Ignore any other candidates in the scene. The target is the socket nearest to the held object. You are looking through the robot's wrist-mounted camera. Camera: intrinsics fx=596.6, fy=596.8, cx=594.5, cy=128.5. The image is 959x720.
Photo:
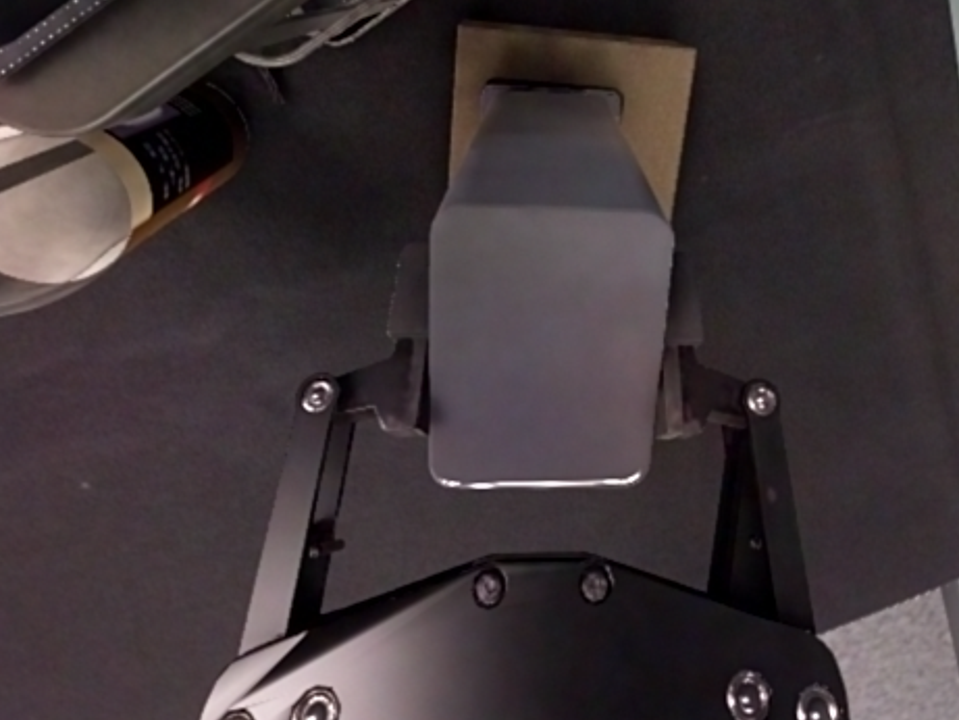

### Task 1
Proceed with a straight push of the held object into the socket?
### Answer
No. Swing the held object's tail end 3° right and 2° farther from the camera, pivoting on its leading end. Turn it 3° clockwise, as seen from its tail end. Shift the held object 1 mm right. Then push it straight in.

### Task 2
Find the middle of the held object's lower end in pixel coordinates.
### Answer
(547, 170)

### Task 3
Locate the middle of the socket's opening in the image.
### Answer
(548, 166)

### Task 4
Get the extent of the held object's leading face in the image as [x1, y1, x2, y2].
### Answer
[477, 83, 620, 250]

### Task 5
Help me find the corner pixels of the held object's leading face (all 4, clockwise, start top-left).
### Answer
(481, 83), (620, 90), (608, 250), (477, 246)

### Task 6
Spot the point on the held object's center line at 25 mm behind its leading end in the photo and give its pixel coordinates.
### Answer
(547, 191)

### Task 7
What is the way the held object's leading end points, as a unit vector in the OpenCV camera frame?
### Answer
[-0.08, -0.22, 0.97]

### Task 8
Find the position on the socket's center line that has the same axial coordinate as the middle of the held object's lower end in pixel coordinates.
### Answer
(549, 169)

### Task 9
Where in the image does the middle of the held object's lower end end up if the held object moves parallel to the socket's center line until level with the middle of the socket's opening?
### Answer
(546, 166)
